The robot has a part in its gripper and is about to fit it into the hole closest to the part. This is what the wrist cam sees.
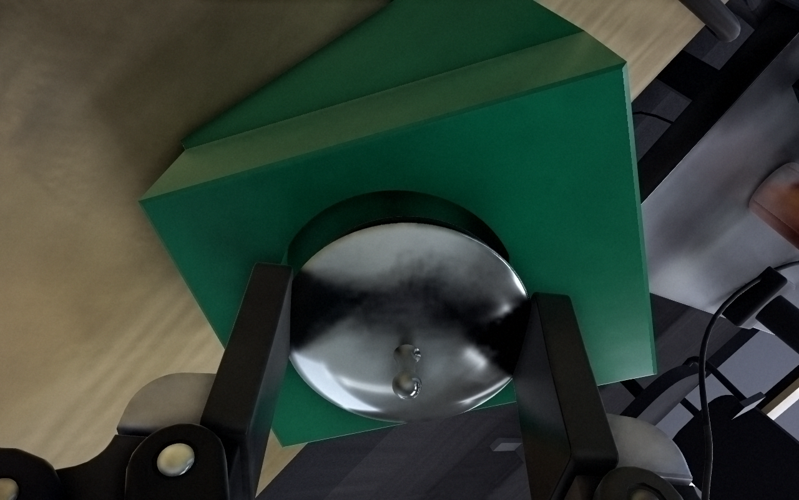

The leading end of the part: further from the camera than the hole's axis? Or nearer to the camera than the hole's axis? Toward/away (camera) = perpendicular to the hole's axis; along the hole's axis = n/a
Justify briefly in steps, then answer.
Leading end at (406, 311), hole at (396, 298)
Gap along the axis ≈ 8.2 mm
Pushed straight in, it lands at (407, 288)
Its miss has a component of 10.2 px nearer to the camera
Scale that way ≈ 3.62 px/mm
Offset = 10.2 / 3.62 = 2.8 mm
Answer: nearer
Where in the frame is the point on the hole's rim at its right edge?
(515, 302)
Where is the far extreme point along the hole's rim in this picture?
(394, 386)
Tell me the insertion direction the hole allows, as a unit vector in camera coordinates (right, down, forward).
[0.02, -0.51, 0.86]
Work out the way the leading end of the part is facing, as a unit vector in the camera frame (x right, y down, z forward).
[0.01, -0.52, 0.85]
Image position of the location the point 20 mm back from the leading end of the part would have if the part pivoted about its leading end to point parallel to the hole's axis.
(406, 377)
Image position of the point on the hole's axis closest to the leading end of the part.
(395, 321)
